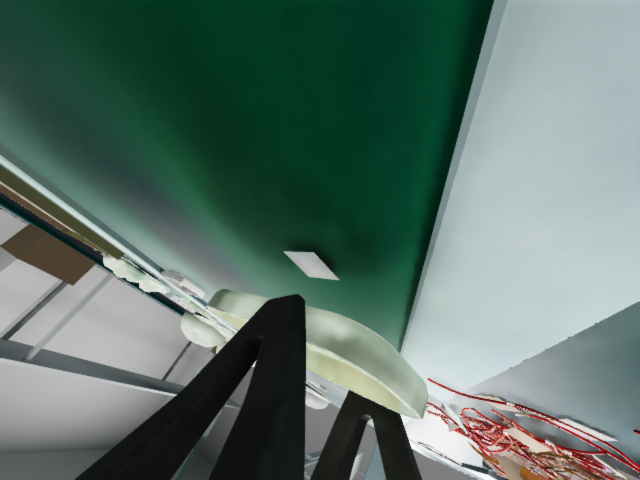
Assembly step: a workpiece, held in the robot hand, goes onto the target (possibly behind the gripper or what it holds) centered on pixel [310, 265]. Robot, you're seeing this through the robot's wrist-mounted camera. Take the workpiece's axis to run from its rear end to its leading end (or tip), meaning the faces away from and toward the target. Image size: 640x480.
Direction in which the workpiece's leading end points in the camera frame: [0.45, -0.75, 0.48]
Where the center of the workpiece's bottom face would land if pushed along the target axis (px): [334, 271]
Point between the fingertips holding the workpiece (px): [335, 342]
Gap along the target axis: 29.9 mm
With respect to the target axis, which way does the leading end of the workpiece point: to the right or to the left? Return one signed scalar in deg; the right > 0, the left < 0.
1
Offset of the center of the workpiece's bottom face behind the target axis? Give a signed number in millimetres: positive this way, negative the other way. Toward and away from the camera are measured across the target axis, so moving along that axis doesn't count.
-8.3
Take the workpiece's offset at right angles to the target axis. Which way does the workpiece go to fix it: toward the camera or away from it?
Away from the camera, 8.3 mm.
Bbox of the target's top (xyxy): [283, 251, 339, 280]
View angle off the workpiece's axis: 79°
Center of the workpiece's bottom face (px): [305, 328]
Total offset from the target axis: 14.1 mm
